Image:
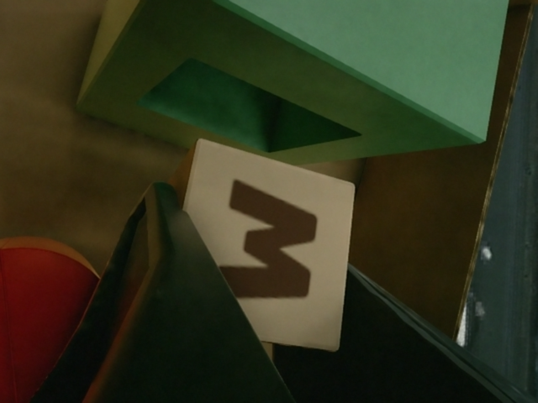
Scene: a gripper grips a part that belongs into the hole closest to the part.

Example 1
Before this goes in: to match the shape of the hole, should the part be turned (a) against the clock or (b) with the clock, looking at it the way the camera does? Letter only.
b

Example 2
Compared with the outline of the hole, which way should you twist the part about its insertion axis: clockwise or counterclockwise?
Twist it clockwise.

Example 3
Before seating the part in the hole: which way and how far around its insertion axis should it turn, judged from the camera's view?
clockwise 10°

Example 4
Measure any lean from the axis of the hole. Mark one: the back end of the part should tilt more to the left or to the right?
left

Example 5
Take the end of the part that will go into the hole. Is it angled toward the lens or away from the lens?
Away from the lens

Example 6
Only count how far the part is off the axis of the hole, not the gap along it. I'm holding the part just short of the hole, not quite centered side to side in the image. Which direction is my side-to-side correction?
Leftward.

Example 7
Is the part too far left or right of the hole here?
right

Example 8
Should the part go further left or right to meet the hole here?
left
